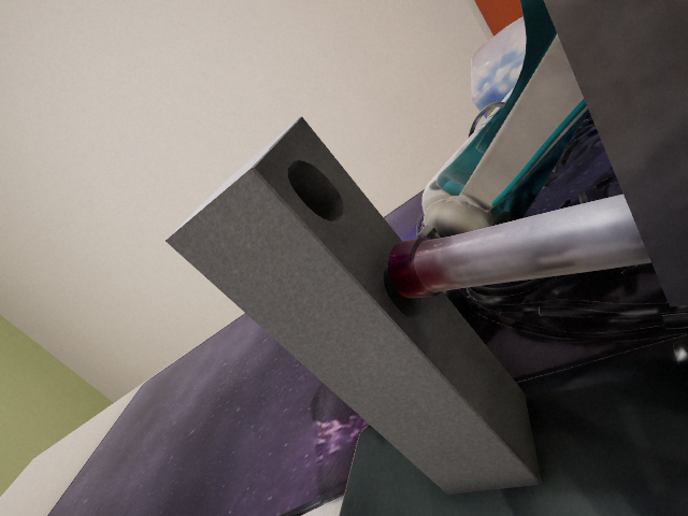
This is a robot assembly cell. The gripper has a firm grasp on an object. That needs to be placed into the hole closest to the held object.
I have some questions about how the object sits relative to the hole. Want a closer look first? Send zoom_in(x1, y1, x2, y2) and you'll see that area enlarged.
zoom_in(298, 50, 688, 440)
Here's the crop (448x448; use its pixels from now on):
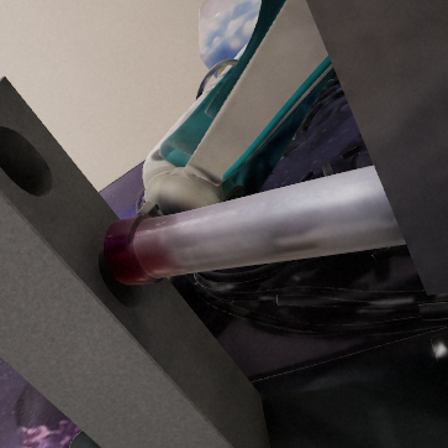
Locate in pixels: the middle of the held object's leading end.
(124, 253)
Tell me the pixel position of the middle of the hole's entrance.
(121, 277)
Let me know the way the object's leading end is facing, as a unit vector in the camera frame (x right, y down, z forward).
[-0.76, 0.17, 0.63]
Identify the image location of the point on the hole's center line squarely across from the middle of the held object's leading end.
(138, 269)
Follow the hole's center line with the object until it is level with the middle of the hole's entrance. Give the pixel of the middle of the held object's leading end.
(107, 260)
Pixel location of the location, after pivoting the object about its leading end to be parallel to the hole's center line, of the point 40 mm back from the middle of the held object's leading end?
(320, 158)
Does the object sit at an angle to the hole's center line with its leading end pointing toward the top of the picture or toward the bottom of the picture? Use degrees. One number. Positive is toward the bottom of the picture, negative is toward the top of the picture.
-14
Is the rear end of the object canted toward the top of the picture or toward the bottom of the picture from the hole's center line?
down
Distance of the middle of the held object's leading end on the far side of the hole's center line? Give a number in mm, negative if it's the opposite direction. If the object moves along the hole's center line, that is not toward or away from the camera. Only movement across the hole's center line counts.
-2.9
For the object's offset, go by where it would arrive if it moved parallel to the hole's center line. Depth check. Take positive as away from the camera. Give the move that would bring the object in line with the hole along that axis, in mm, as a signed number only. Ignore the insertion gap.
+2.9
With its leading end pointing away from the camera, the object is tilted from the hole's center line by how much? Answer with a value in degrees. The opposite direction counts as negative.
+8
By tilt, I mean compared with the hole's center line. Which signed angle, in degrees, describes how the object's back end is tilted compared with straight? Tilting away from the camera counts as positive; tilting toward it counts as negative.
-8°
